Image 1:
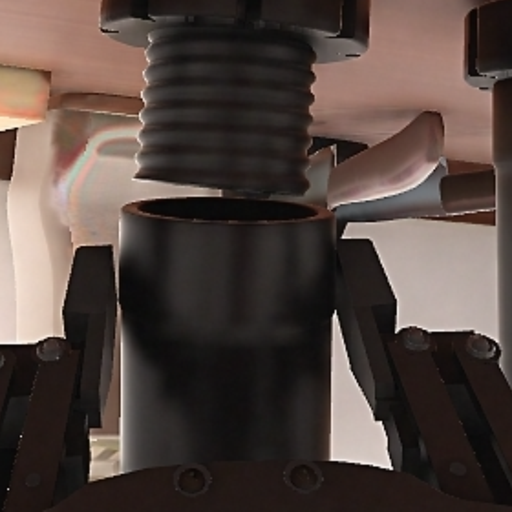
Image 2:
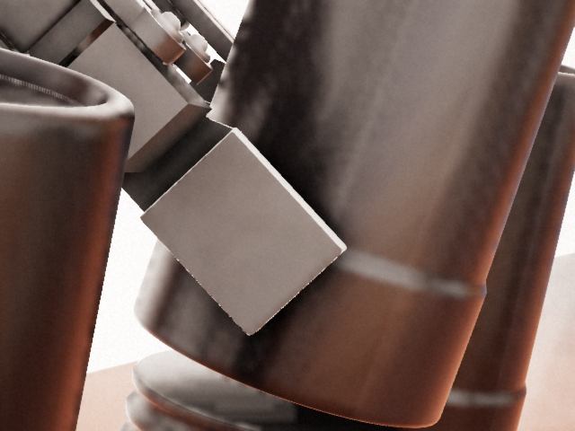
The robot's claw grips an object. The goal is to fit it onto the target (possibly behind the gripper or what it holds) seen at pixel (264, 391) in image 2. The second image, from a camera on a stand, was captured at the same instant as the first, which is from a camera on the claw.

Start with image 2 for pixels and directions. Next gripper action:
Tilt the object's back end 7° to the left and 3° toward the viewer, pivoting on its leading end. Shift the object 2 mm to the left and 2 mm toward the viewer. Then guide it straight on.
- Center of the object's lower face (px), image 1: [226, 208]
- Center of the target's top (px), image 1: [218, 188]
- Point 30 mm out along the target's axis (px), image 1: [206, 346]
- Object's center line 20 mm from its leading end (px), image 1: [225, 310]
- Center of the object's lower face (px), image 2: [285, 364]
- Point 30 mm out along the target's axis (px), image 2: [314, 172]
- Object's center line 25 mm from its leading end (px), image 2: [349, 187]
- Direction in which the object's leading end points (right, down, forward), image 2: [-0.33, 0.94, 0.12]
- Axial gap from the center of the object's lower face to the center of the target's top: 4 mm
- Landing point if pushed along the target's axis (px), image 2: [279, 390]
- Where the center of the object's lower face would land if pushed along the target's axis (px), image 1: [228, 189]
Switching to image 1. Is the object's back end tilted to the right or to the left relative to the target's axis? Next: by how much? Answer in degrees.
Right, 4°
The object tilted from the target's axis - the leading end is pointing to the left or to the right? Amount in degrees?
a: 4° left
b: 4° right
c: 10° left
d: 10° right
a
